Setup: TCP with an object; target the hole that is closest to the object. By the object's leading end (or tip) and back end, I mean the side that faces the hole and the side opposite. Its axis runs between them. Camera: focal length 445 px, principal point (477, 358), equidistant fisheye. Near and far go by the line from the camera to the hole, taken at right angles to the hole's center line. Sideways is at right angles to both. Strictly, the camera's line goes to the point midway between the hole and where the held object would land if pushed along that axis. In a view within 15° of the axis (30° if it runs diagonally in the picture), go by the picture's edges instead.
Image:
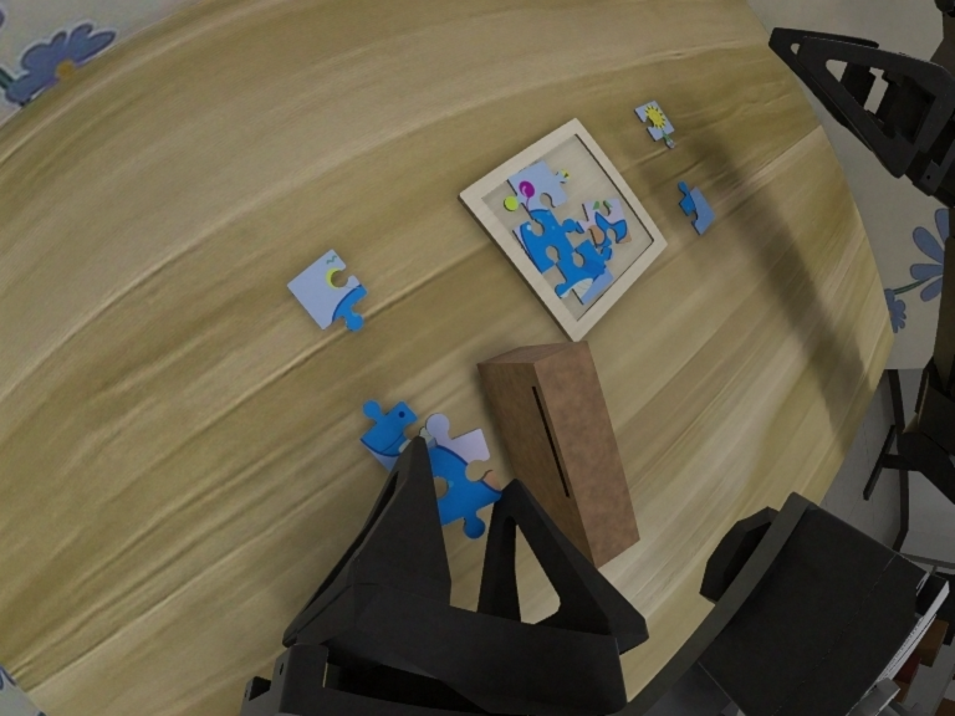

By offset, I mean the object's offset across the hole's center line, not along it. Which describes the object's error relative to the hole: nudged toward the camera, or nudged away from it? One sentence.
It's nudged toward the camera.
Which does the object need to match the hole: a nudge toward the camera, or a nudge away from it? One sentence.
It needs a nudge away from the camera.
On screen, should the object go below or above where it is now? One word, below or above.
below
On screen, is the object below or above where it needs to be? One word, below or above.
above
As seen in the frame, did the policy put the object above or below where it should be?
Above
